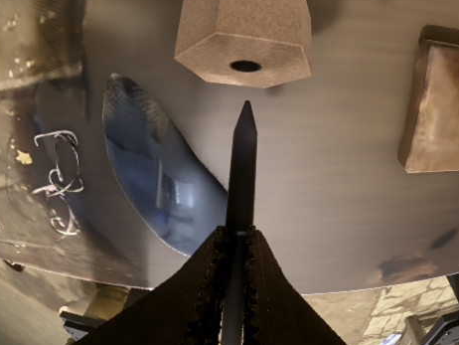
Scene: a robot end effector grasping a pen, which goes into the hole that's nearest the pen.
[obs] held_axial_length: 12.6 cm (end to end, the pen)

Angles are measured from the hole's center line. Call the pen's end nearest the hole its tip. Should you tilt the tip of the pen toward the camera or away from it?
toward
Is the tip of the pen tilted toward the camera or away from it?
away
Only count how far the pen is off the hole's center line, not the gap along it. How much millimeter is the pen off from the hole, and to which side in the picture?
1.7 mm to the right
